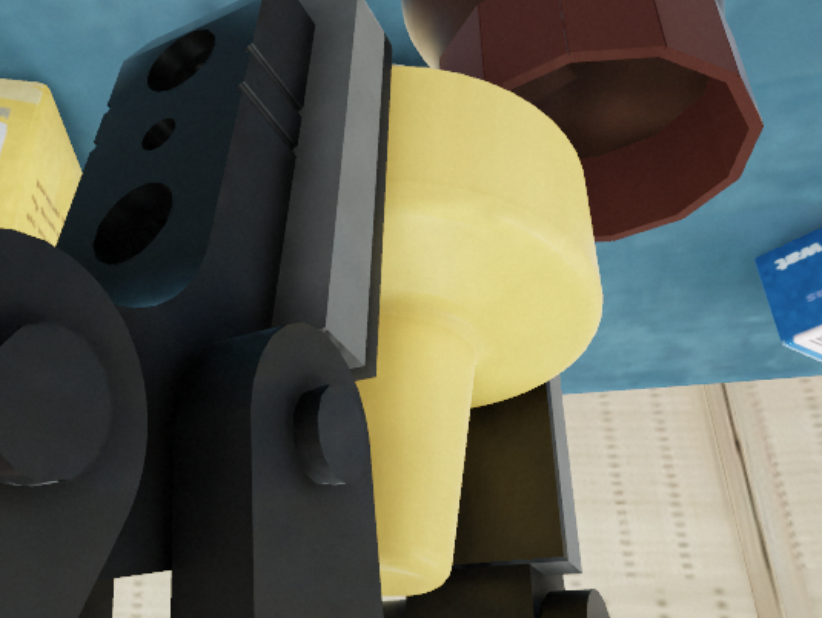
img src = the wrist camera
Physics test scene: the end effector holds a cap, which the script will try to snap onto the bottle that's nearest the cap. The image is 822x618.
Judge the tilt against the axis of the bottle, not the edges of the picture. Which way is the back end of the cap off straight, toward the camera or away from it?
Toward the camera, by 3.5°.
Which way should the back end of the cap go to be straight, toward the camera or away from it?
Away from the camera, by 3.5°.
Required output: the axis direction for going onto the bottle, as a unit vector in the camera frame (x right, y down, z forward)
[0.05, -0.83, 0.56]
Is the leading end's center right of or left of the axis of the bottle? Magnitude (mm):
23 mm left
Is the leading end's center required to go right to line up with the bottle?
Yes
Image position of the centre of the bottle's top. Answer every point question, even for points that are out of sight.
x=594, y=160
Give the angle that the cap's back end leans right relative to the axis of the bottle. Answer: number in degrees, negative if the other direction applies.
-0.8
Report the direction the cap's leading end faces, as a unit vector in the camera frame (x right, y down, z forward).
[0.07, -0.79, 0.60]
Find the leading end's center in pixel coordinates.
x=394, y=205
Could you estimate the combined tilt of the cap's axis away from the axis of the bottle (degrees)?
3.6
